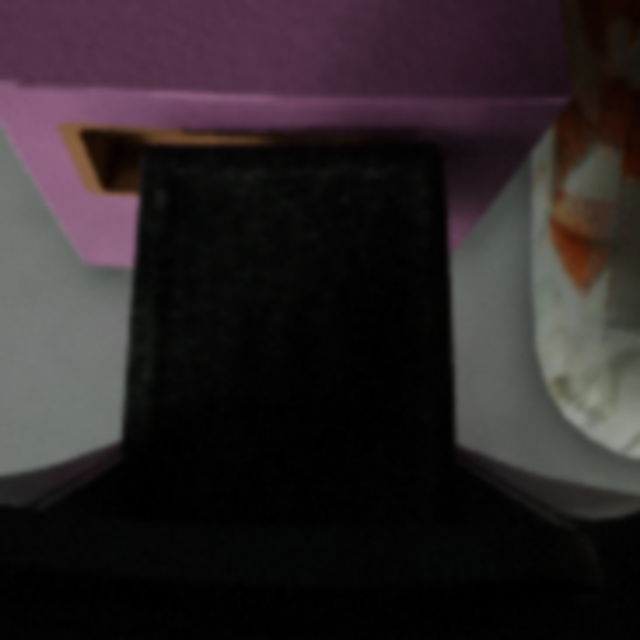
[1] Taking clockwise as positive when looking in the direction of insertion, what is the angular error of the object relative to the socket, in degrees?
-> -5°
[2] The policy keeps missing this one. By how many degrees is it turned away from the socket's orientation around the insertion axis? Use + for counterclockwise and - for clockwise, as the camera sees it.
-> 5°
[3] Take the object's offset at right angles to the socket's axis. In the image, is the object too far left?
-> No
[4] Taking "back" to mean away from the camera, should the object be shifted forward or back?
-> back
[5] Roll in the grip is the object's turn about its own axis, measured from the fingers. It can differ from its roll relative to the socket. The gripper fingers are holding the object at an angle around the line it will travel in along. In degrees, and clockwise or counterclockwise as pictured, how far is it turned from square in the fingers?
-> 2 degrees, counterclockwise
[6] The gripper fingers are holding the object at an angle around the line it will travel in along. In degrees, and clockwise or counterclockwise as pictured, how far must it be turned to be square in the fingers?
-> 2 degrees, clockwise
